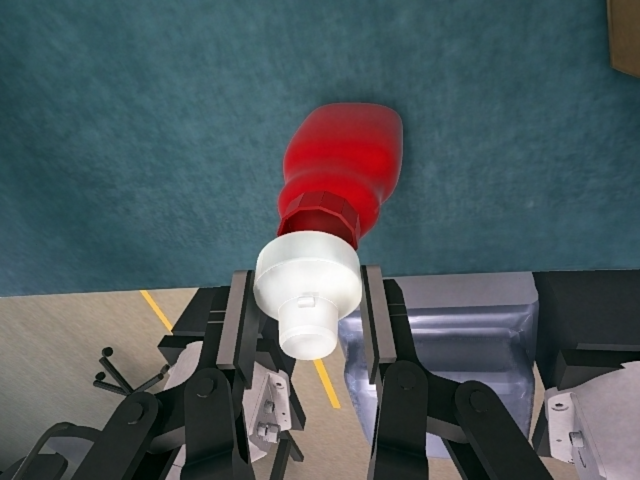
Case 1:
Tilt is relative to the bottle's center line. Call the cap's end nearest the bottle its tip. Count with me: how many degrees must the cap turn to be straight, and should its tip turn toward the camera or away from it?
4.1 degrees, away from the camera.
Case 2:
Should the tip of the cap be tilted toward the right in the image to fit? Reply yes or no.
yes
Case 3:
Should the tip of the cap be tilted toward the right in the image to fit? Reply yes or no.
yes
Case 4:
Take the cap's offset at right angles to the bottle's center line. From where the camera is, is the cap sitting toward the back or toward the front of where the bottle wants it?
back
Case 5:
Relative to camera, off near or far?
Far
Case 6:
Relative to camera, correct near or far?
Near
